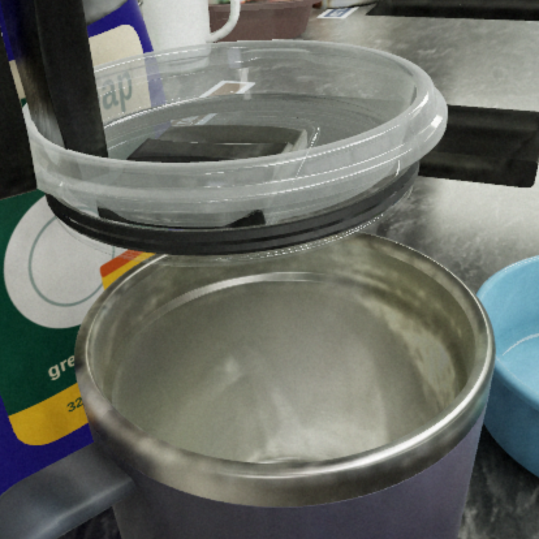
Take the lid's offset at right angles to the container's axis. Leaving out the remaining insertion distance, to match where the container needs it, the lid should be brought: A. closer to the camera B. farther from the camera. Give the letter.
A
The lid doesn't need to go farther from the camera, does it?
No, it doesn't.
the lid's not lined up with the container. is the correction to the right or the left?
to the right
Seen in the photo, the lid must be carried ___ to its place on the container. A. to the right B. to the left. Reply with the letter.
A
